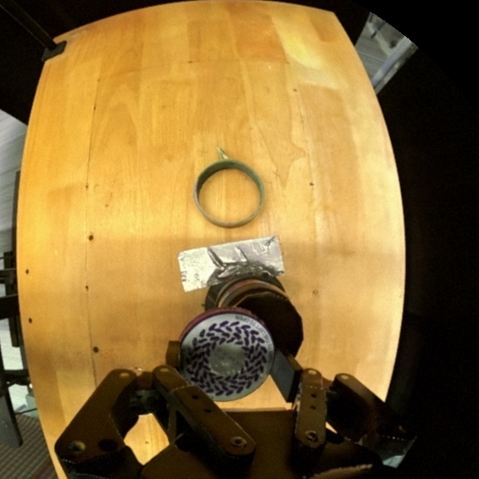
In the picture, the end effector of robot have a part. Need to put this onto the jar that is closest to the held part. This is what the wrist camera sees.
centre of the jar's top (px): x=264, y=335
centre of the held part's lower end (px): x=225, y=354
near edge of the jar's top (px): x=253, y=294
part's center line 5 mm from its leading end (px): x=226, y=358
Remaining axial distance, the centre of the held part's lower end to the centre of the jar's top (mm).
Can't tell exactly at this size: roughly 0 to 17 mm. A closer look would help.
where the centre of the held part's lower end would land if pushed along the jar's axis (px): x=225, y=348
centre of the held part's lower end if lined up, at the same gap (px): x=267, y=340
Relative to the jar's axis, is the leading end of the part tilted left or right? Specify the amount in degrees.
8 deg left
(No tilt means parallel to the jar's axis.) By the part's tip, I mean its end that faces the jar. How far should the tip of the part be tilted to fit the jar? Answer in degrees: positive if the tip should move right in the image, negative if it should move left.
+8°
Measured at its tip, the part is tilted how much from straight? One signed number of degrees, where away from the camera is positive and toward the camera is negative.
-9°
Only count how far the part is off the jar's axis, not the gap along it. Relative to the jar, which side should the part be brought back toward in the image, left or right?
Right
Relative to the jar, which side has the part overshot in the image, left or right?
Left
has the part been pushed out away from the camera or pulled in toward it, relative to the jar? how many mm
pushed out away from the camera, 2.3 mm
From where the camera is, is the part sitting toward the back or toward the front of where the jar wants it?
back
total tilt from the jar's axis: 12 deg
